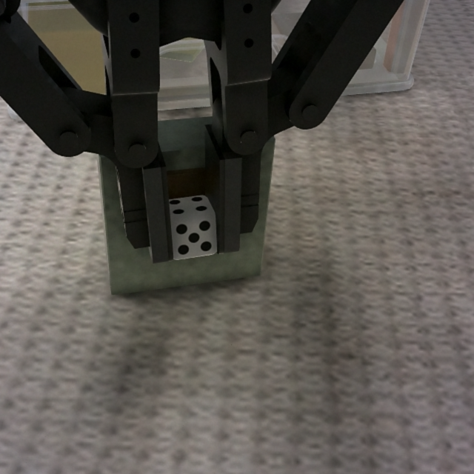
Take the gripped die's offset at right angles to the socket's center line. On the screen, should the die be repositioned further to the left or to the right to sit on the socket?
It should be repositioned further to the right.

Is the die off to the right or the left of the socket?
It's off to the left.

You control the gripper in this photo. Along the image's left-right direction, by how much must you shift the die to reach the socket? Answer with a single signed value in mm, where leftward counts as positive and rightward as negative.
-1.1 mm

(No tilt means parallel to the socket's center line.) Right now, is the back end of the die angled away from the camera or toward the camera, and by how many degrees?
Toward the camera, 14 degrees

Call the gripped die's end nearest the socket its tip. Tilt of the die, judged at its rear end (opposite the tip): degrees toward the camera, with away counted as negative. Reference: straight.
14°

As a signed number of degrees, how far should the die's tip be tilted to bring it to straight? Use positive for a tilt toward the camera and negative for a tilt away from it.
+14°

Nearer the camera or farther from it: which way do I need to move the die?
Nearer the camera.
